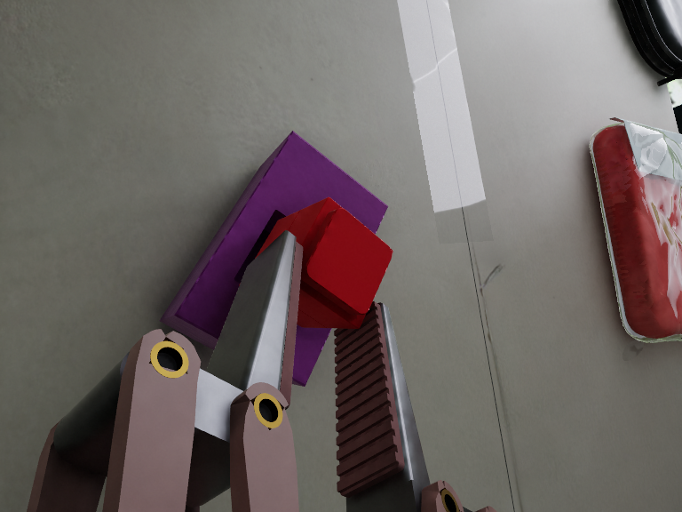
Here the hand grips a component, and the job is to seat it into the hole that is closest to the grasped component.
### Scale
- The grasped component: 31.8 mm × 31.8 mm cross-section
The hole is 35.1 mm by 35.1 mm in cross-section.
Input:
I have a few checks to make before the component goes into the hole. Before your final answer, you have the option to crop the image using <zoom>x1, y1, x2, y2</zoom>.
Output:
<zoom>170, 150, 400, 380</zoom>
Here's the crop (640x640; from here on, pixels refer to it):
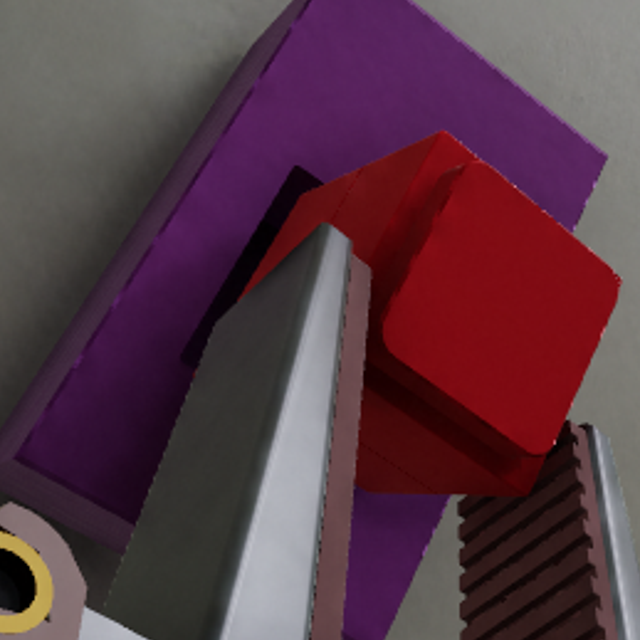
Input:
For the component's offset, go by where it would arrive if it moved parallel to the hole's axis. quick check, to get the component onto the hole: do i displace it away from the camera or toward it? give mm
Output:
away from the camera, 3.5 mm
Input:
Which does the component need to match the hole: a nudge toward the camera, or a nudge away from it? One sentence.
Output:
It needs a nudge away from the camera.
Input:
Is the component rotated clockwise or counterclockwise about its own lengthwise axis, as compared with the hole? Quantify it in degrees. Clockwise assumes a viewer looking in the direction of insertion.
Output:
0°
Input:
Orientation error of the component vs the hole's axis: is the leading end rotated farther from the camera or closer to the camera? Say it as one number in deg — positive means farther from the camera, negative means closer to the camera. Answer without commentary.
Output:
-3
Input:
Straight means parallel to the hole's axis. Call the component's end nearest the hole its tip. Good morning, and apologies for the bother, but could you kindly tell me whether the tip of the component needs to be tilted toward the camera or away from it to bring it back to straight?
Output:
Away
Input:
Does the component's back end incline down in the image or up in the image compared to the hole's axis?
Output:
Down
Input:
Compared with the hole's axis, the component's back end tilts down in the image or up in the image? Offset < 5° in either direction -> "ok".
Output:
ok
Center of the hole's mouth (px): (337, 321)
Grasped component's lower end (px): (336, 343)
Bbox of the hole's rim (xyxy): [177, 163, 475, 482]
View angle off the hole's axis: 24°
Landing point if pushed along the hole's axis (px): (324, 348)
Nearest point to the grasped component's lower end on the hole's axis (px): (349, 316)
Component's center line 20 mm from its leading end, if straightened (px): (396, 322)
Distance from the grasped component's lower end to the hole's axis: 4.6 mm
